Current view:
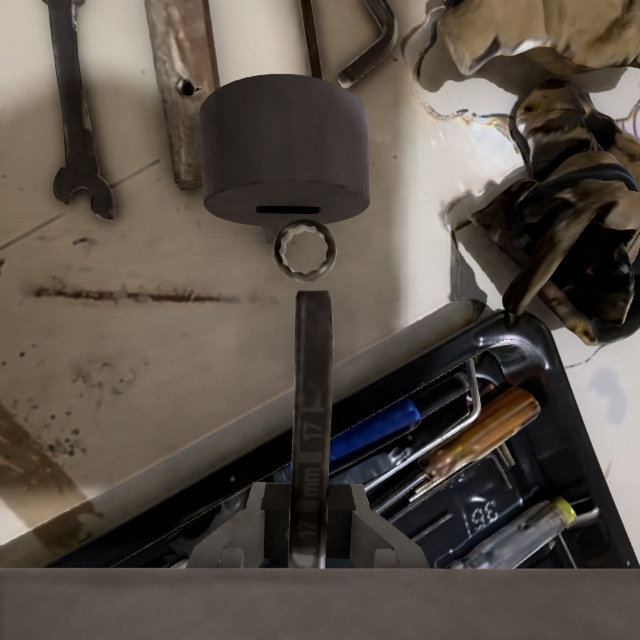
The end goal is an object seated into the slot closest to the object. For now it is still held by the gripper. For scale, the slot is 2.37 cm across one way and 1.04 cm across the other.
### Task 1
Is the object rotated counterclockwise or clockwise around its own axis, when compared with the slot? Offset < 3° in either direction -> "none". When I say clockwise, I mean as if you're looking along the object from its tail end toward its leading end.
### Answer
Counterclockwise
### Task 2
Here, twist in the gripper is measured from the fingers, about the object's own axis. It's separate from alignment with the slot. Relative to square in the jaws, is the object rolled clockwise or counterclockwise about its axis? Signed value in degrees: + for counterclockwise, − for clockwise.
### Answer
8
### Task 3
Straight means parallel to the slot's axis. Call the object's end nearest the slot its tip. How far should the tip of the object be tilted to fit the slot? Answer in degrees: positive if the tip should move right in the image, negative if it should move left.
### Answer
-4°
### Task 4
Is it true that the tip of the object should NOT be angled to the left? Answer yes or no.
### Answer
no
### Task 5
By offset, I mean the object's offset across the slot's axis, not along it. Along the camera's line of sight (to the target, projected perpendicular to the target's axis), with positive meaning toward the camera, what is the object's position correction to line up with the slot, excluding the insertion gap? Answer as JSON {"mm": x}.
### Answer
{"mm": -4.5}
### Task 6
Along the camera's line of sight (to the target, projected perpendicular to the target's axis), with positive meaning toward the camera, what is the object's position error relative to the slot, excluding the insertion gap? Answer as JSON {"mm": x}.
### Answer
{"mm": 4.5}
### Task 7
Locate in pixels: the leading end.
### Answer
[305, 220]
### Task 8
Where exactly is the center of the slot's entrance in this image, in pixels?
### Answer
[288, 210]
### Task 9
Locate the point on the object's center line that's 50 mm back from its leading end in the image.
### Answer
[302, 360]
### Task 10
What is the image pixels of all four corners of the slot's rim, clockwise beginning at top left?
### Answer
[255, 205], [323, 206], [318, 214], [255, 213]
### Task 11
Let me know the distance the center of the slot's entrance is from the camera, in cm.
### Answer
12.7 cm
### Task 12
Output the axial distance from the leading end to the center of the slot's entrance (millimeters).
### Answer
4.8 mm
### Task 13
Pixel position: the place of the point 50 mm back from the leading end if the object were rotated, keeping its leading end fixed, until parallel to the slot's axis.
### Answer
[311, 359]
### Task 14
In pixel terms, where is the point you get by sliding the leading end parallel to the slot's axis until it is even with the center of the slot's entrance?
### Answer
[305, 206]
